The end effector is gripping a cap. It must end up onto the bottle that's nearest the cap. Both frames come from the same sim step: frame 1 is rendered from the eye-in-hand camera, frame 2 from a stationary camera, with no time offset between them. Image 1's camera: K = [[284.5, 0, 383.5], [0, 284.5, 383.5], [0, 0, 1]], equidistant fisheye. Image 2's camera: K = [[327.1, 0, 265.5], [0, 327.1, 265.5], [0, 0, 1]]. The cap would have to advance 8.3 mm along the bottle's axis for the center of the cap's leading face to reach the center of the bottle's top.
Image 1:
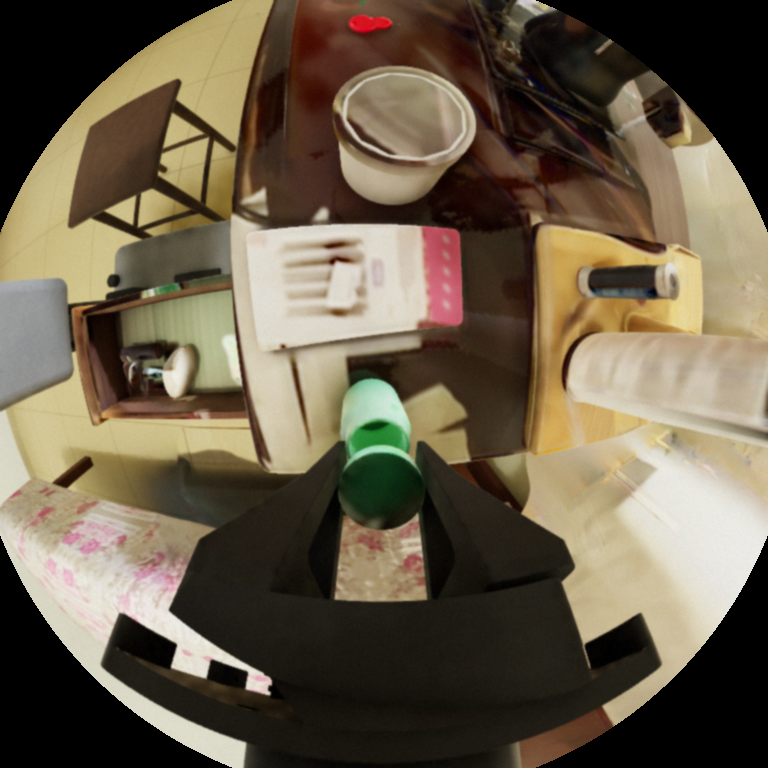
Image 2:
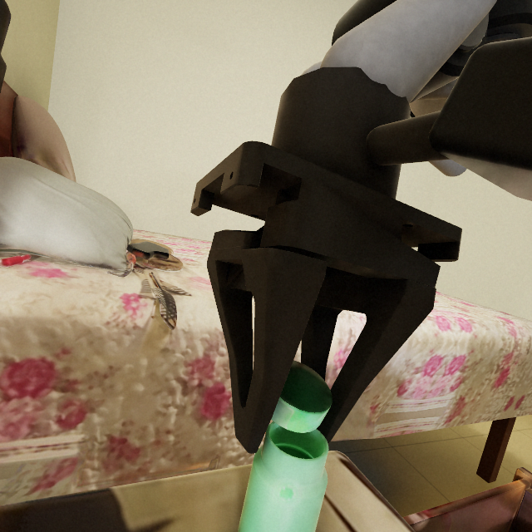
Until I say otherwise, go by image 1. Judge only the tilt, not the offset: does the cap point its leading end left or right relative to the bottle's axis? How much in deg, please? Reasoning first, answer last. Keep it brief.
Leading end at (381, 482)
10 mm back along its center line: (381, 492)
If it were straight, that would be at (384, 499)
The difference has a component of 1.3 px left
At about 2.95 px/mm, that's 1.3 / 2.95 = 0.4 mm
Its back end leans asin(0.4 / 10) = 2° that way, so its leading end points right
Answer: 2° right

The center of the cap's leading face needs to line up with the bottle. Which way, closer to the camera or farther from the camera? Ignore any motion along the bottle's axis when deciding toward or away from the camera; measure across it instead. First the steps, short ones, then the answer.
Image 1: leading end at (381, 482), bottle at (378, 448)
Image 2: leading end at (288, 402), bottle at (297, 437)
Let g be the gap along the axis, d the offset away from image 1's camera, and s the offset to the right in image 1
s ≈ -1.1 mm
In image 1 it looks 13.0 mm out along the axis: 0.49 g + 0.87 d + 0.01 s = 13.0
In image 2 it looks 11.3 mm out along the axis: 0.84 g + 0.38 d - 0.39 s = 11.3
Solving: g = 8.3 mm, d = 10.3 mm
Answer: closer

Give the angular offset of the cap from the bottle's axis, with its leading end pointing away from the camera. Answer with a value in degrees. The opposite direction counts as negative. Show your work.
If it were straight, the cap would be seen about 37° from end-on
It's seen about 21° from end-on
Its back end leans 37 - 21 = 16° closer to the camera, so its leading end points farther from the camera
Answer: 16
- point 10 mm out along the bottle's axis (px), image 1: (380, 461)
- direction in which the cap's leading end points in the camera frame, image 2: [-0.37, 0.87, 0.33]
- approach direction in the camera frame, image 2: [-0.20, 0.97, 0.13]
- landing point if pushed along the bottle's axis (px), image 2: (284, 420)
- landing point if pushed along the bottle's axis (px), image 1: (379, 470)

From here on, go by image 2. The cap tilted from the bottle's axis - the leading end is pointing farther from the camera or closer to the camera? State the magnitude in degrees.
10° farther
